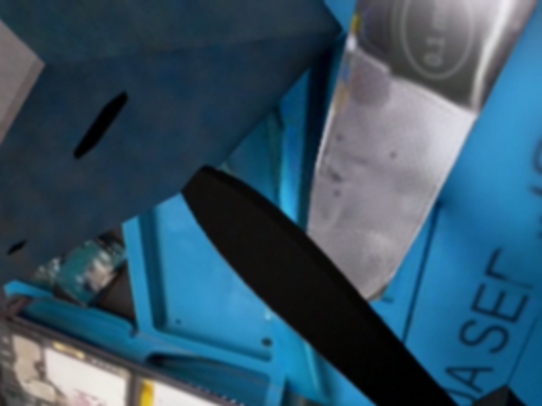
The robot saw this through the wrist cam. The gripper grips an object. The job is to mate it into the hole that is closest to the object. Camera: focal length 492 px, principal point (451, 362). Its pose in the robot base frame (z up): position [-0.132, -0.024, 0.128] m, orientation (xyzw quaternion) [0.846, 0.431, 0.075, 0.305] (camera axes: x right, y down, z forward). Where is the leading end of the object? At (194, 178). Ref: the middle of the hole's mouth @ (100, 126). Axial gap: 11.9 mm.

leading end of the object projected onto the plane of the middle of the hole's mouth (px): (103, 85)
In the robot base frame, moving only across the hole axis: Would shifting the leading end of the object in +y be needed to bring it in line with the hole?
no
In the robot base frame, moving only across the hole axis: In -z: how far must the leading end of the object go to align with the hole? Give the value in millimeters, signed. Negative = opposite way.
4.7
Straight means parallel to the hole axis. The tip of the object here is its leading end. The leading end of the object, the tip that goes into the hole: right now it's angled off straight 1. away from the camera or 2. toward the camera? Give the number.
1
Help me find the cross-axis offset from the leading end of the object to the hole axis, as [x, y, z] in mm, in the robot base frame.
[0.0, -8.1, -4.7]
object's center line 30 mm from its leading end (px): (371, 359)
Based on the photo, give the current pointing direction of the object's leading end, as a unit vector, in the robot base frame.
[-1.00, -0.03, -0.06]
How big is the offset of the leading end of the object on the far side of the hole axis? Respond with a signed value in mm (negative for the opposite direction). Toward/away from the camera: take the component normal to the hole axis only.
-8.7
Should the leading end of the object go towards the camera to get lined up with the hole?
no
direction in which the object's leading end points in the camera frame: [-0.63, -0.70, -0.33]
